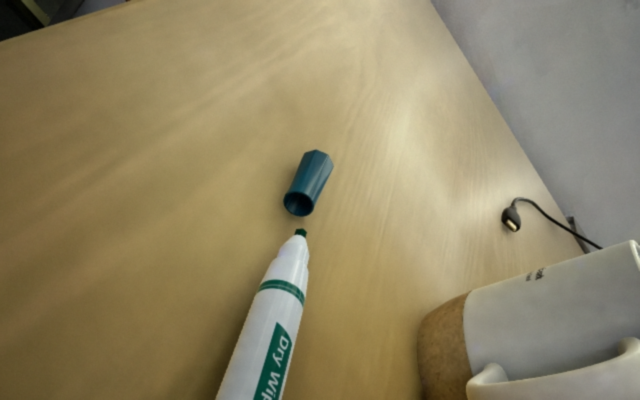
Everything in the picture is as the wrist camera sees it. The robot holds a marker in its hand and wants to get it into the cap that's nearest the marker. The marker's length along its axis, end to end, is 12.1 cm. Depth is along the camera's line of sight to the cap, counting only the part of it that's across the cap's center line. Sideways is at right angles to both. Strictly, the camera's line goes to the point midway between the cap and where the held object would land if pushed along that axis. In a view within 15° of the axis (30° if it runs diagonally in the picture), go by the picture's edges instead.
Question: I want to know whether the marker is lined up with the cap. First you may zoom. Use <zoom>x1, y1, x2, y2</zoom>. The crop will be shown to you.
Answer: <zoom>250, 170, 360, 280</zoom>
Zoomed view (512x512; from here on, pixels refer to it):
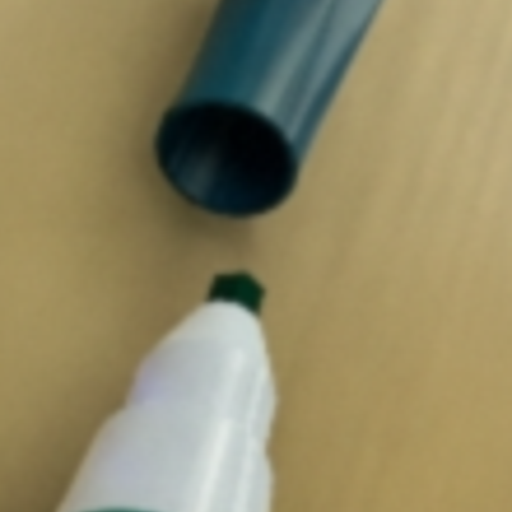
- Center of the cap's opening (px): (225, 158)
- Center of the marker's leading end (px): (235, 277)
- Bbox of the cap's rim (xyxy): [162, 104, 290, 211]
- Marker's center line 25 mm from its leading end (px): (173, 474)
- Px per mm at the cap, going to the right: 10.3
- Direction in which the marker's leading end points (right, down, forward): [0.17, -0.60, 0.78]
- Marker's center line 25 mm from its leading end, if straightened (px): (153, 469)
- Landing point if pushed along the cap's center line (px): (277, 181)
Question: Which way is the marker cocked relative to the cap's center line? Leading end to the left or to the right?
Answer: Left
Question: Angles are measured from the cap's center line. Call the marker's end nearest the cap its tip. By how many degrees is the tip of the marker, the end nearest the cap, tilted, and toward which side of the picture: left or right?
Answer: 4° to the left
